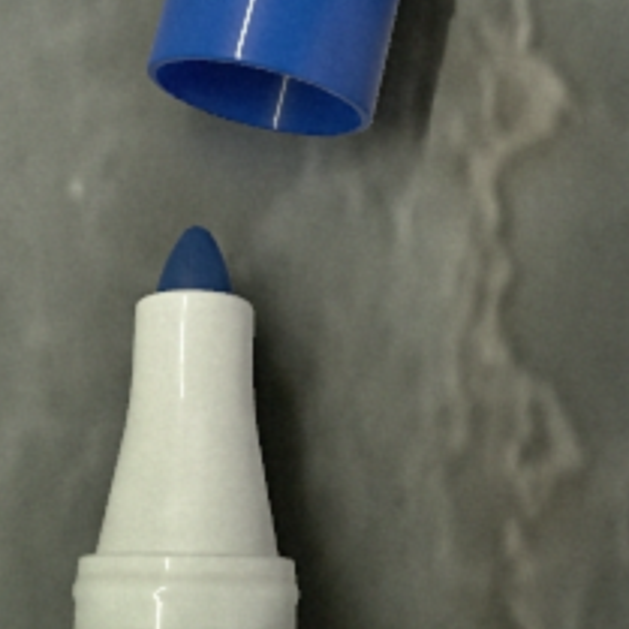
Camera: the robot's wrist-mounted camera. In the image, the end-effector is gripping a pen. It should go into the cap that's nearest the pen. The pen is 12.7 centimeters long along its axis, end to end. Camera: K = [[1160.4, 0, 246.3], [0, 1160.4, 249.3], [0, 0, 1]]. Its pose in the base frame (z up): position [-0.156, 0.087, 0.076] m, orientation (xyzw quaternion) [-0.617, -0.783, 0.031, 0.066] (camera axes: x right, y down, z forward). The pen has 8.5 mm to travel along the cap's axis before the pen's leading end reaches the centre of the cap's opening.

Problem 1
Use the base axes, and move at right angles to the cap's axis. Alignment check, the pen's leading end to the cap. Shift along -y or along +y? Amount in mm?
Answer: +y, 1.8 mm
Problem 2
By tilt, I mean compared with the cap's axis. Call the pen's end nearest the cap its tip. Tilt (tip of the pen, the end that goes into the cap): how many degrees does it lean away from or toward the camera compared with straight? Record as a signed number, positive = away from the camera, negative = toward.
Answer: 10°
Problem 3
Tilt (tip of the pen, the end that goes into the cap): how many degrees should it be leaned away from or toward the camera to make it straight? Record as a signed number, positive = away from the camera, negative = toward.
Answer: -10°
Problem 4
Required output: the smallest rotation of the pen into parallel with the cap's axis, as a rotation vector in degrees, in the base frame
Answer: [0, 10, -12]
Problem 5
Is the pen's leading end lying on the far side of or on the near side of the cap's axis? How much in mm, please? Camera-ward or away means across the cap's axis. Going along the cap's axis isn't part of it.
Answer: far side, 0.1 mm
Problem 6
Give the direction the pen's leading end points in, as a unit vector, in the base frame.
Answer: [-0.96, -0.20, -0.17]
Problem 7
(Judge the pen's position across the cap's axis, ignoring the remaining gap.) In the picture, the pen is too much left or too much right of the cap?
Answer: Too much left
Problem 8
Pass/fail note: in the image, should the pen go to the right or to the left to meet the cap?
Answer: To the right
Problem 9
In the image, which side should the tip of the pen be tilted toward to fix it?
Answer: Right
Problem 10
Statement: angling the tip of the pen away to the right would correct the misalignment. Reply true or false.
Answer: true
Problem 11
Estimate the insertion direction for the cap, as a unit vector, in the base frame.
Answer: [-1.00, 0.00, 0.00]
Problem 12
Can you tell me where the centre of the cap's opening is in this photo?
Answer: [258, 99]
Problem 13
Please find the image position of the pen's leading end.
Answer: [197, 226]
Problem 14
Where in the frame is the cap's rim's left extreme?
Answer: [159, 75]
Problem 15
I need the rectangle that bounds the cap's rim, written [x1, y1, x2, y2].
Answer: [161, 62, 356, 132]
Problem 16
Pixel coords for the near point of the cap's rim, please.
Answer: [266, 71]
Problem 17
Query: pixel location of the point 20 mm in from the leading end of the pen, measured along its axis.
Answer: [186, 571]
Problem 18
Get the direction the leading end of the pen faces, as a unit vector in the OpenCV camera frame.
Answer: [0.02, -0.95, 0.30]
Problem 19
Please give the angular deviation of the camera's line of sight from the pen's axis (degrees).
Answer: 71°
